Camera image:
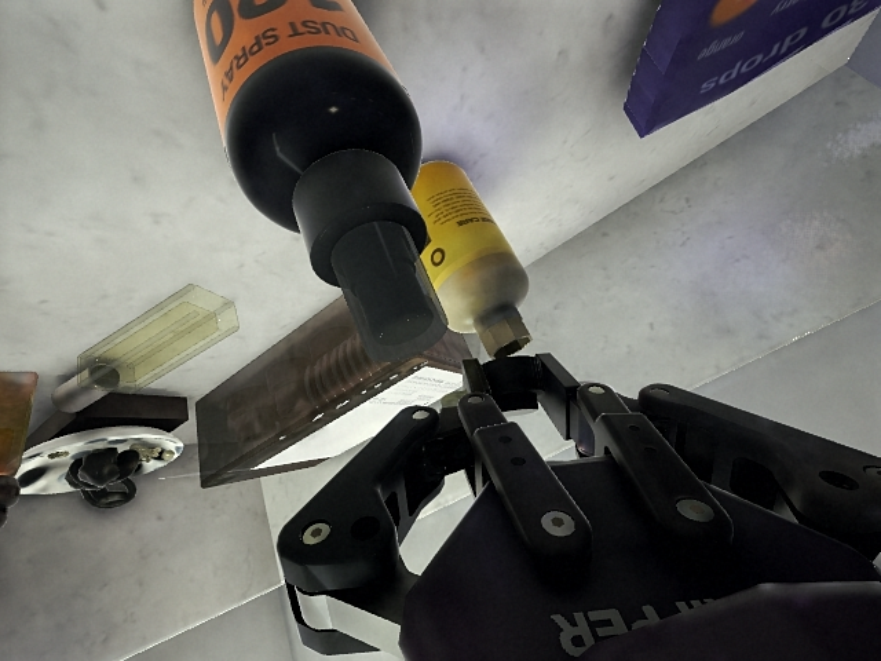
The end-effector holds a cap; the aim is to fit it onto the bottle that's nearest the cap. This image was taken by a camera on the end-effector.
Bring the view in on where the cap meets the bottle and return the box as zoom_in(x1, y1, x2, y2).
zoom_in(410, 290, 550, 430)
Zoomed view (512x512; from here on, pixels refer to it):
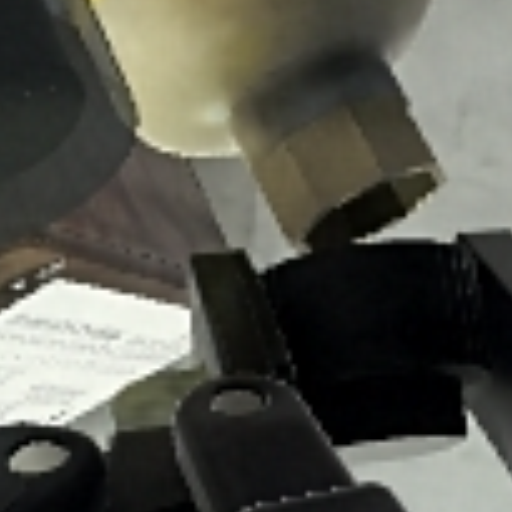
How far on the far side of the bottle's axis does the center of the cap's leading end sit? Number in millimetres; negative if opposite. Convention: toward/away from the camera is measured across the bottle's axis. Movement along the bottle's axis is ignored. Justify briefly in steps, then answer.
Leading end at (355, 274), bottle at (369, 212)
Gap along the axis ≈ 8.0 mm
Pushed straight on, it lands at (324, 217)
Its miss has a component of 17.0 px closer to the camera
Scale that way ≈ 2.37 px/mm
Offset = 17.0 / 2.37 = 7.2 mm
So: -7.2
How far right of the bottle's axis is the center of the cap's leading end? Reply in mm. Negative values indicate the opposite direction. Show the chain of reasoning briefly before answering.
Leading end at (355, 274), bottle at (369, 212)
Gap along the axis ≈ 8.0 mm
Pushed straight on, it lands at (324, 217)
Its miss has a component of 41.6 px left
Scale that way ≈ 8.22 px/mm
Offset = 41.6 / 8.22 = 5.1 mm
So: -5.1
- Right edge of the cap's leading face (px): (472, 253)
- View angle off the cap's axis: 75°
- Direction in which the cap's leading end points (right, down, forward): [-0.10, -0.93, 0.36]
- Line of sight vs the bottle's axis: 74°
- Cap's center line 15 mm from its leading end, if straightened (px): (416, 389)
